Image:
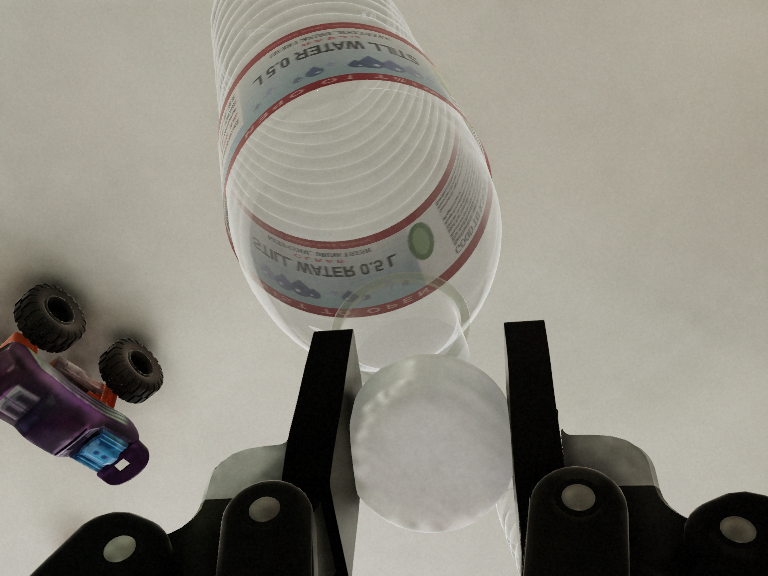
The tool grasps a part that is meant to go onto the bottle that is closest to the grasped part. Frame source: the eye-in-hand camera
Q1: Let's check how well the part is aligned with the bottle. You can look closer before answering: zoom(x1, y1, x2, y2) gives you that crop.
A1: zoom(290, 220, 570, 500)
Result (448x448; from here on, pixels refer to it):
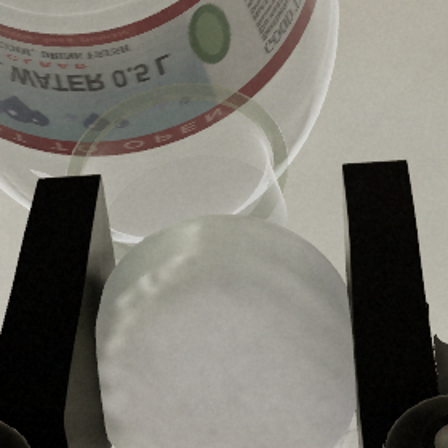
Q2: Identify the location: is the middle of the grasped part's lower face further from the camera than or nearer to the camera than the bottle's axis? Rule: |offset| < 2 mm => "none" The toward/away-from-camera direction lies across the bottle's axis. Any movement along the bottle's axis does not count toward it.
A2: none
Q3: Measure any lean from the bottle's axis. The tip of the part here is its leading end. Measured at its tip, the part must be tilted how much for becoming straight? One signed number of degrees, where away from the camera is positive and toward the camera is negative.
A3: -22°
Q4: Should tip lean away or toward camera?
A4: toward
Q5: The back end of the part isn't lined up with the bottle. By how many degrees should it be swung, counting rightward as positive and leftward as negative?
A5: +9°
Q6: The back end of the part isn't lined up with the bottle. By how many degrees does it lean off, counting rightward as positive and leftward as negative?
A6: -9°
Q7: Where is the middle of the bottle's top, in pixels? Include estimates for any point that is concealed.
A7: [193, 232]
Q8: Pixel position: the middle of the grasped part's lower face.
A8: [225, 336]
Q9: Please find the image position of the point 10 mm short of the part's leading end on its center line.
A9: [222, 378]
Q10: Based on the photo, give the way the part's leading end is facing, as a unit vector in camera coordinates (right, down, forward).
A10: [0.08, -0.28, 0.96]
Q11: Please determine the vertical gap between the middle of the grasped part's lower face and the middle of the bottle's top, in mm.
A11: 17 mm
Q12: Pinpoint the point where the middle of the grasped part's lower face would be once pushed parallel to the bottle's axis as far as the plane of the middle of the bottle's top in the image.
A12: [195, 235]
